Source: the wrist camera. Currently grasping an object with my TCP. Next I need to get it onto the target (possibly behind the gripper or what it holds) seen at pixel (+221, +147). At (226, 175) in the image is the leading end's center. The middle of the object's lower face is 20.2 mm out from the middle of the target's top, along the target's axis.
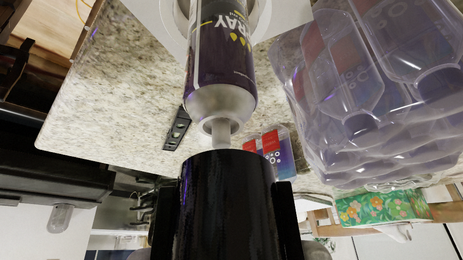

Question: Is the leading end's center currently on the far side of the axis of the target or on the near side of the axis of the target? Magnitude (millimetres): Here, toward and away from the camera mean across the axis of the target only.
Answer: Near side, 6 mm
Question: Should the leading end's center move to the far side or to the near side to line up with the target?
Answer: Far side
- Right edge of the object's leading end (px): (273, 174)
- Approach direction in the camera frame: [-0.04, -0.87, 0.49]
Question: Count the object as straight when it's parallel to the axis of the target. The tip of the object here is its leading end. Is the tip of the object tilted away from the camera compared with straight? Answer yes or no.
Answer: yes
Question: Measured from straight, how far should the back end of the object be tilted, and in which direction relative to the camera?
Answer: 10°, away from the camera
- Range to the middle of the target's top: 14.0 cm
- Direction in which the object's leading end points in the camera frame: [-0.02, -0.78, 0.63]
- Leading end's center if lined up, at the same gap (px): (222, 178)
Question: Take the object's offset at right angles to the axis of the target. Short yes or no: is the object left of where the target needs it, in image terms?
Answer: No
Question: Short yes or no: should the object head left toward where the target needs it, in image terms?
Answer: Yes
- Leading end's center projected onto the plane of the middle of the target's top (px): (225, 142)
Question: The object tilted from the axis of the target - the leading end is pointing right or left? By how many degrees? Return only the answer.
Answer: Right, 1°
